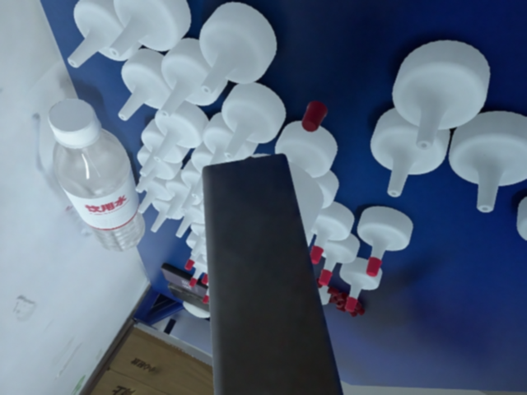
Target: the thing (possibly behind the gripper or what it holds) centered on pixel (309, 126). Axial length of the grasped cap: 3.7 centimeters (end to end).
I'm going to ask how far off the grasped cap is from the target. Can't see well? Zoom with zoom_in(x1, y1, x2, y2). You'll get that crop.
zoom_in(220, 80, 380, 240)
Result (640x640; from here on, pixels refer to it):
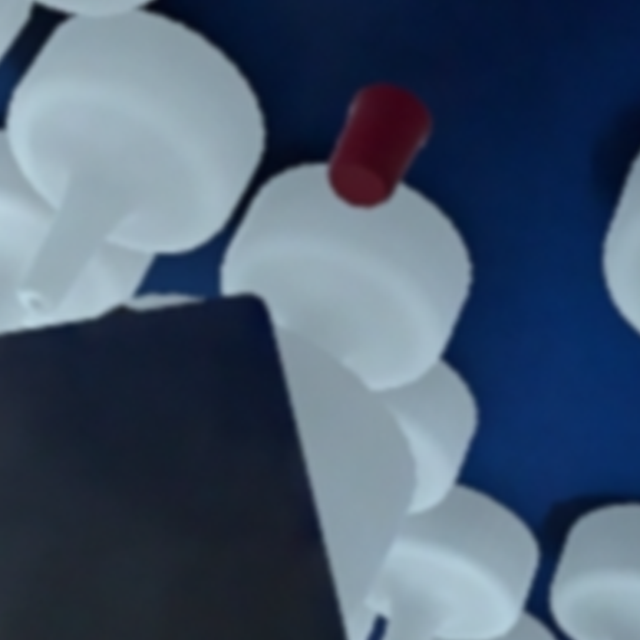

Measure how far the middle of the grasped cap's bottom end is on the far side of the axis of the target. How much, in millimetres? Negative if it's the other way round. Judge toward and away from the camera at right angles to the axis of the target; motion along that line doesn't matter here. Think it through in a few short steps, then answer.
Leading end at (246, 419), target at (357, 186)
Gap along the axis ≈ 26.7 mm
Pushed straight on, it lands at (346, 211)
Its miss has a component of 26.8 px to the far side
Scale that way ≈ 6.72 px/mm
Offset = 26.8 / 6.72 = 4.0 mm
Answer: 4.0

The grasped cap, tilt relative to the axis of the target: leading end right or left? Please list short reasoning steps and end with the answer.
Leading end at (246, 419)
10 mm back along its center line: (198, 506)
If it were straight, that would be at (203, 508)
The difference has a component of 5.6 px left
At about 11.44 px/mm, that's 5.6 / 11.44 = 0.5 mm
Its rear end leans asin(0.5 / 10) = 3° that way, so its leading end points right
Answer: Right

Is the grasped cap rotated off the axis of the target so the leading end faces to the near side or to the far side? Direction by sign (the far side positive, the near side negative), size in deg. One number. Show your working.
Leading end at (246, 419)
10 mm back along its center line: (198, 506)
If it were straight, that would be at (203, 508)
The difference has a component of 1.0 px to the far side
At about 5.19 px/mm, that's 1.0 / 5.19 = 0.2 mm
Its rear end leans asin(0.2 / 10) = 1° that way, so its leading end points to the near side
Answer: -1
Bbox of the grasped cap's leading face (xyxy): [84, 292, 418, 530]
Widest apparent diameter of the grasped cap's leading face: 366 px
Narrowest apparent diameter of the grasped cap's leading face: 183 px
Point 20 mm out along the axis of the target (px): (282, 341)
